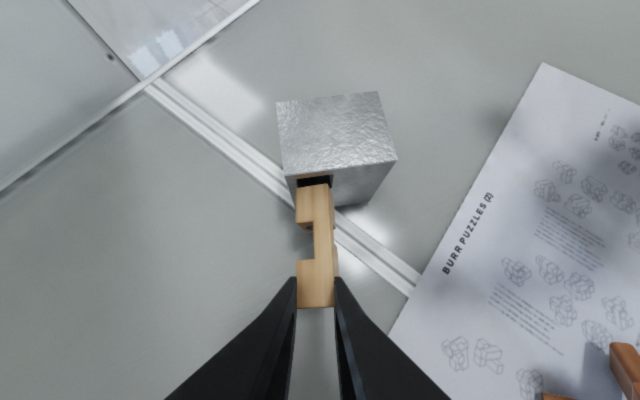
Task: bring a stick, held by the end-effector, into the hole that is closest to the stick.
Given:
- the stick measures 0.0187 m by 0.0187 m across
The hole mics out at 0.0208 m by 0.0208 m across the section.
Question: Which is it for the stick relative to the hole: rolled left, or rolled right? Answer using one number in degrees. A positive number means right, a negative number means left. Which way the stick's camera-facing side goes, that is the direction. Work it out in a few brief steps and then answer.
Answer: Across its leading end, its midline runs from [300, 194] to [330, 189]
Matched to the hole, that would run from [299, 192] to [331, 191]
So it's rolled about 13° left
Answer: -13
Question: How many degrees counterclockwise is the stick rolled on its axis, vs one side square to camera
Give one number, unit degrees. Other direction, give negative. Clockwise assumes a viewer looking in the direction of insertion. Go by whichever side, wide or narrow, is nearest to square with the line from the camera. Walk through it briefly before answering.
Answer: Across its leading end, its midline runs from [300, 194] to [330, 189]
Square to the camera, that would run from [299, 192] to [331, 191]
So it's rolled about 13° counterclockwise
Answer: +13
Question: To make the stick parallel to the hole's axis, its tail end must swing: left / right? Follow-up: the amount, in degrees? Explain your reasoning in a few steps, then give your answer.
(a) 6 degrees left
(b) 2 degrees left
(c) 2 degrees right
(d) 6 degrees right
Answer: Leading end at [315, 192]
50 mm back along its center line: [319, 281]
If it were straight, that would be at [329, 280]
The difference has a component of 9.9 px left
At about 1.96 px/mm, that's 9.9 / 1.96 = 5.1 mm
Its tail end leans asin(5.1 / 50) = 6° that way, so its leading end points right
Answer: d
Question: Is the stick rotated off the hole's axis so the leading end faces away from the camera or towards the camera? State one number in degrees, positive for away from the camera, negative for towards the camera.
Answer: +7
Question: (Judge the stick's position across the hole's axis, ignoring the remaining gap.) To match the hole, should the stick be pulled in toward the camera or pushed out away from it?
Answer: Pulled in
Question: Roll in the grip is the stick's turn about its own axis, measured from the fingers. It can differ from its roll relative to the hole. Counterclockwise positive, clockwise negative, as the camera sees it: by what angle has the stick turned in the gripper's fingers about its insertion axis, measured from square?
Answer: 13°
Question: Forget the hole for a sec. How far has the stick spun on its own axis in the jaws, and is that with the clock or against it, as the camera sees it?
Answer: 13 degrees against the clock
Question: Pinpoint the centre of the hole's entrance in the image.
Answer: [314, 184]
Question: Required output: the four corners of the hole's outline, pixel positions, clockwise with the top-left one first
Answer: [295, 179], [333, 174], [331, 188], [298, 193]
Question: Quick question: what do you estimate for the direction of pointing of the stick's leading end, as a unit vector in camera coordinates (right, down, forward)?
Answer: [-0.04, -0.90, 0.43]
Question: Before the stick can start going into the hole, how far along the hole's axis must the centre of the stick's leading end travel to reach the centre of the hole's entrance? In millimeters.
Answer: 2.9 mm
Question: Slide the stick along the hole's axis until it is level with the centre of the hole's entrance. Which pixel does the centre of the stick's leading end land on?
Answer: [314, 187]
